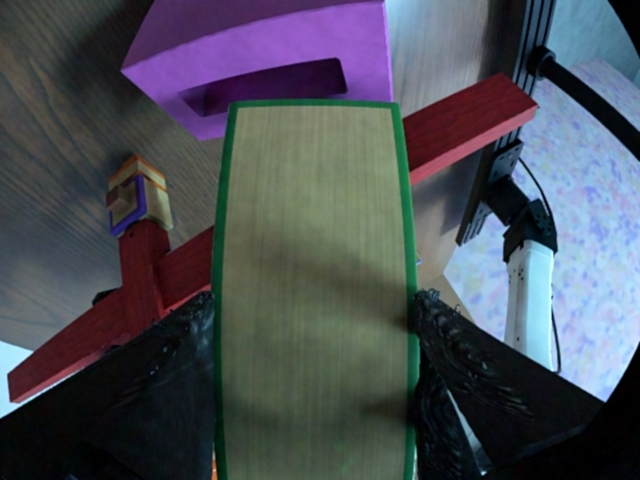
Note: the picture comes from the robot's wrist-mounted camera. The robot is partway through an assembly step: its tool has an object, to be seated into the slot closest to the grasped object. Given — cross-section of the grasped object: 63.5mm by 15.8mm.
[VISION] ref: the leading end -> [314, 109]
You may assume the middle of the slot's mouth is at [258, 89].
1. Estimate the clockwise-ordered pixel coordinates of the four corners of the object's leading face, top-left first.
[228, 100], [399, 101], [390, 123], [237, 123]
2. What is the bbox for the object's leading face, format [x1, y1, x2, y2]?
[228, 100, 399, 123]
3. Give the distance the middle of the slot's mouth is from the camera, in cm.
13.4 cm
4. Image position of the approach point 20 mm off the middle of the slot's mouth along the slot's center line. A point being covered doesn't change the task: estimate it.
[253, 130]
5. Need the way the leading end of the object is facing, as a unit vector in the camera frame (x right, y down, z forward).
[-0.01, -0.97, 0.22]
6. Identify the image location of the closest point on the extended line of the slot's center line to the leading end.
[256, 109]
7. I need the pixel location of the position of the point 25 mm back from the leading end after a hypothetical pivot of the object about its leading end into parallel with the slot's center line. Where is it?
[312, 167]
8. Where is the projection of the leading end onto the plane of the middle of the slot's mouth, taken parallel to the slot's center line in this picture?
[315, 89]
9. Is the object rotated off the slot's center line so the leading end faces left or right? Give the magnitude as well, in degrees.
1.2° left
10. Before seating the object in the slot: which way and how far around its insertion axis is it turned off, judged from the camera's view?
clockwise 14.4°
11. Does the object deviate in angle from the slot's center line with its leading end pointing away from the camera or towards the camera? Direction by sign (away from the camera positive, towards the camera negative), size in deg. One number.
0.9
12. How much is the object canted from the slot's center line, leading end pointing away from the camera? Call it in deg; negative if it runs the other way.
0.9
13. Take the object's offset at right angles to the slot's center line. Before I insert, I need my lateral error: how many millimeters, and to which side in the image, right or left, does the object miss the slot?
23 mm, right
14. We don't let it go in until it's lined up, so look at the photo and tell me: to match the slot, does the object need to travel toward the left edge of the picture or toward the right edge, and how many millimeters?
Toward the left edge, 23 mm
